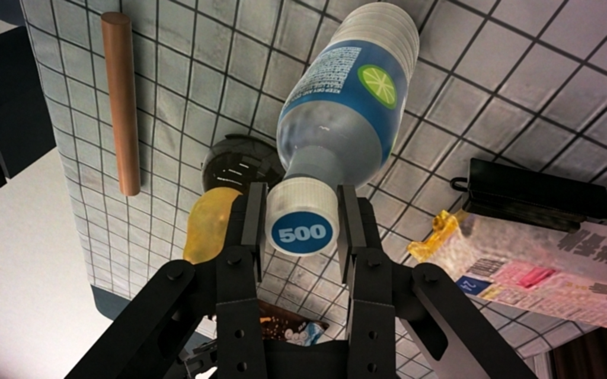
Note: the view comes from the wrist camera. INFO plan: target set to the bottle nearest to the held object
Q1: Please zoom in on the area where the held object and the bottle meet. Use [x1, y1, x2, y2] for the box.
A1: [260, 120, 380, 240]
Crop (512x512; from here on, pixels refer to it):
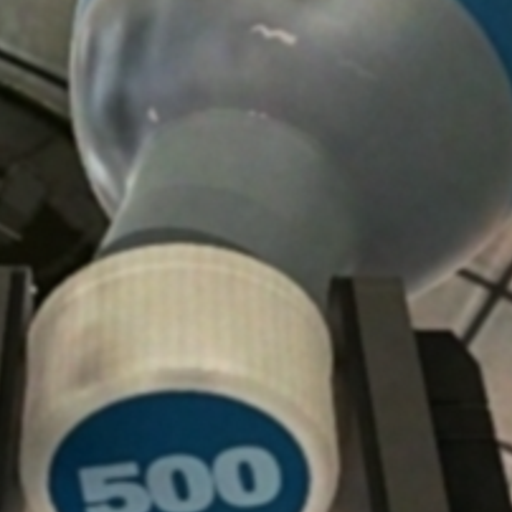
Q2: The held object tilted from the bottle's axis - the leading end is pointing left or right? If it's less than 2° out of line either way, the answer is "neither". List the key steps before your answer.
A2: Leading end at (178, 362)
10 mm back along its center line: (178, 431)
If it were straight, that would be at (146, 429)
The difference has a component of 30.1 px right
At about 10.26 px/mm, that's 30.1 / 10.26 = 2.9 mm
Its tail end leans asin(2.9 / 10) = 17° that way, so its leading end points left
Answer: left
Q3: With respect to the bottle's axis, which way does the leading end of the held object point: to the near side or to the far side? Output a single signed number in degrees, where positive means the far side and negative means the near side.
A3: 7
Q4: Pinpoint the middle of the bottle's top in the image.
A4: (194, 322)
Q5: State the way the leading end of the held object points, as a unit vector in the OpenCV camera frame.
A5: [-0.01, -0.65, 0.76]
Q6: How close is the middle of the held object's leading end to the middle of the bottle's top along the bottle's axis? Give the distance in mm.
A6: 6.3 mm
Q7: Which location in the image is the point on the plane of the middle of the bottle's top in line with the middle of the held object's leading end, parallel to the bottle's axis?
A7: (197, 323)
